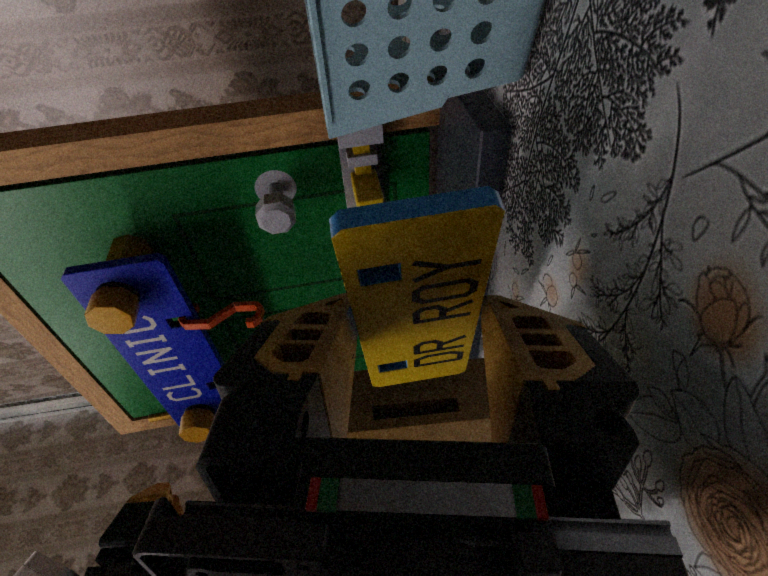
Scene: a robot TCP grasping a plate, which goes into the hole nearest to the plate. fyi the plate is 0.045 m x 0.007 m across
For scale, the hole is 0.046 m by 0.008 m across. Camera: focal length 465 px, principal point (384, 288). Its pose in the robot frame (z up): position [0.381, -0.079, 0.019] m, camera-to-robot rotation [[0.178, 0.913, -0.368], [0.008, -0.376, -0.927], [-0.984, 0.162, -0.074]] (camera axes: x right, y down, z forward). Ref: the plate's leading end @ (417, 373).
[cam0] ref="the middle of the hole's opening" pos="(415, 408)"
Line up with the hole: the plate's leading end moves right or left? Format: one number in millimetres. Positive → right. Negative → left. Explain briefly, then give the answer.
Leading end at (417, 373), hole at (415, 408)
Gap along the axis ≈ 31.5 mm
Pushed straight in, it lands at (417, 404)
Its miss has a component of 2.7 px right
Scale that way ≈ 1.88 px/mm
Offset = 2.7 / 1.88 = 1.4 mm
=> -1.4
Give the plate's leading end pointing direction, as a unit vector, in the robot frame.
[0.15, -0.99, -0.05]
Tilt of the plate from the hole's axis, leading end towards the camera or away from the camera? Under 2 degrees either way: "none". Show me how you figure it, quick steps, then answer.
Leading end at (417, 373)
50 mm back along its center line: (417, 330)
If it were straight, that would be at (418, 308)
The difference has a component of 20.3 px towards the camera
At about 2.0 px/mm, that's 20.3 / 2.0 = 10.2 mm
Its rear end leans asin(10.2 / 50) = 12° that way, so its leading end points away from the camera
=> away
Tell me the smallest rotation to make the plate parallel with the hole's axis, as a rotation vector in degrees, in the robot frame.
[-3, -1, 11]
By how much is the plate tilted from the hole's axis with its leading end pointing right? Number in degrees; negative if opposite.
0
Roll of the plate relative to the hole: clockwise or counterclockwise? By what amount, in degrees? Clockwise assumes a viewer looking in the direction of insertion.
counterclockwise, 3 degrees
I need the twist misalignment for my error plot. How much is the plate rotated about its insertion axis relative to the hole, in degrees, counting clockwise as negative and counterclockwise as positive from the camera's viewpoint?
3°
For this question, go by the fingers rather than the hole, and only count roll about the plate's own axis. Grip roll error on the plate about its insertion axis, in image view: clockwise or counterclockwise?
counterclockwise
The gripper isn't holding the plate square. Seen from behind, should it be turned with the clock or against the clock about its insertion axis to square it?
It should be turned with the clock.
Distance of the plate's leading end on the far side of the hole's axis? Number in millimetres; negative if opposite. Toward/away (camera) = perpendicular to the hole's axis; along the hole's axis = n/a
2.3
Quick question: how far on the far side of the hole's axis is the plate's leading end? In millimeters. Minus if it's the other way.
2.3
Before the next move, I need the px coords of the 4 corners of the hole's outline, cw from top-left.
(371, 406), (456, 397), (459, 411), (372, 420)
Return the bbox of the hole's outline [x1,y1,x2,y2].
[371, 397, 459, 420]
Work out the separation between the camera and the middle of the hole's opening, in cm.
25.6 cm
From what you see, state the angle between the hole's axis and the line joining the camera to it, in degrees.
27 degrees
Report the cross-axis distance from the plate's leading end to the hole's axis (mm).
2.7 mm
